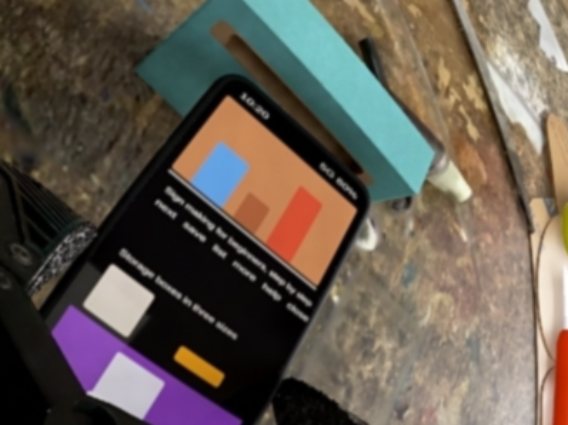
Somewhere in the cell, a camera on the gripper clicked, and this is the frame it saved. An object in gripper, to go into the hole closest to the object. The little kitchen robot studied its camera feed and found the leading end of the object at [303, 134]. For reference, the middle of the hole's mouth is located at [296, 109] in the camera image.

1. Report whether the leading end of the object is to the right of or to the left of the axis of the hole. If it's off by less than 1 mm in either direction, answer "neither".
Right
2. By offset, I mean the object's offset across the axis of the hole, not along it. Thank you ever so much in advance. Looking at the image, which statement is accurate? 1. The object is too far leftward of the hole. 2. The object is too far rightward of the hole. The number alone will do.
2
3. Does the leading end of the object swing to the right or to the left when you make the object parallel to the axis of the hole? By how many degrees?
0 degrees
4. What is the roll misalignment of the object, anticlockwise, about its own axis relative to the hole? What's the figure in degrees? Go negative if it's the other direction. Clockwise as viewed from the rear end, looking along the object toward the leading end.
8
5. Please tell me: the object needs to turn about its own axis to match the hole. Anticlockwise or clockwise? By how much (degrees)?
Clockwise, 8 degrees
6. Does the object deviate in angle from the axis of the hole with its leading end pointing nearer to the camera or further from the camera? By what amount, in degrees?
0 degrees
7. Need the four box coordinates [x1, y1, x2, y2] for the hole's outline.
[223, 34, 361, 175]
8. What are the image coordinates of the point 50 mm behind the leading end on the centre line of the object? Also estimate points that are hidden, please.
[241, 231]
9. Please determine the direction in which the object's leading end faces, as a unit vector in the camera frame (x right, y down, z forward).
[0.48, -0.76, 0.44]
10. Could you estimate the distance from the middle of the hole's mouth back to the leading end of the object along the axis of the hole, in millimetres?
10 mm
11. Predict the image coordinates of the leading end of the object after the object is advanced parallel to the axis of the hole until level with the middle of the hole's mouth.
[314, 117]
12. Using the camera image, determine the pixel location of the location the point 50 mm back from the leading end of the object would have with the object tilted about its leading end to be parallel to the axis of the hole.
[242, 232]
